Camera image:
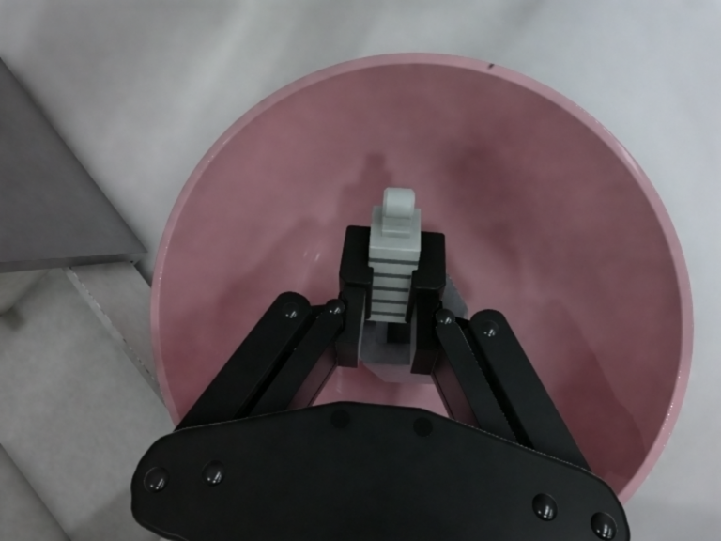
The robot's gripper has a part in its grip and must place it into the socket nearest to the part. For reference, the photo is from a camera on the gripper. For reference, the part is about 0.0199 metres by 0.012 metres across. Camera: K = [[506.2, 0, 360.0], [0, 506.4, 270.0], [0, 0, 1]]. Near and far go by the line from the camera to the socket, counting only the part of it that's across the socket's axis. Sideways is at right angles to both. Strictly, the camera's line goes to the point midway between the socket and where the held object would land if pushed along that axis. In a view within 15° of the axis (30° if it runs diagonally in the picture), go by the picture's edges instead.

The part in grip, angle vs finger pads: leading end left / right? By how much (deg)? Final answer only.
0 degrees

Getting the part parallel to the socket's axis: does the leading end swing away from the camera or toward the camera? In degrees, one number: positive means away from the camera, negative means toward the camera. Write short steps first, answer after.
Leading end at (388, 292)
30 mm back along its center line: (396, 221)
If it were straight, that would be at (371, 257)
The difference has a component of 26.1 px away from the camera
At about 3.9 px/mm, that's 26.1 / 3.9 = 6.7 mm
Its back end leans asin(6.7 / 30) = 13° that way, so its leading end points toward the camera
=> 13

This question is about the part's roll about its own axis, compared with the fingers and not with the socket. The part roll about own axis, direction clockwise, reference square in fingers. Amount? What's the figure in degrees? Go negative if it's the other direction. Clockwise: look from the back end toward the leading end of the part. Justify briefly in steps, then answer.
Across its leading end, its midline runs from (367, 291) to (409, 294)
Square in the fingers, that would run from (367, 290) to (409, 294)
So it's rolled about 1° counterclockwise
=> -1

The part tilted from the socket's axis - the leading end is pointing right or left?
Left

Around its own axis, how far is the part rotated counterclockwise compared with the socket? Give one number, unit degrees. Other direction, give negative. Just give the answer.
1

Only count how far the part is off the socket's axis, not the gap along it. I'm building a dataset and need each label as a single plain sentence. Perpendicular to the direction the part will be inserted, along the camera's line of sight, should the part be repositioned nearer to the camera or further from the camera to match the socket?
It should be repositioned nearer to the camera.

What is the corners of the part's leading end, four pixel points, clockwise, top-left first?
(369, 263), (410, 266), (408, 323), (365, 320)

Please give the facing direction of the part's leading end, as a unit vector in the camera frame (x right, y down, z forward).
[-0.02, 0.61, 0.80]

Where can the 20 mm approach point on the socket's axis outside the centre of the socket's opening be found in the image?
(391, 287)

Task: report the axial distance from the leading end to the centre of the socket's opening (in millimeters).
4.9 mm

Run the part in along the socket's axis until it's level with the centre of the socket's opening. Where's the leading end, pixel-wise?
(390, 297)
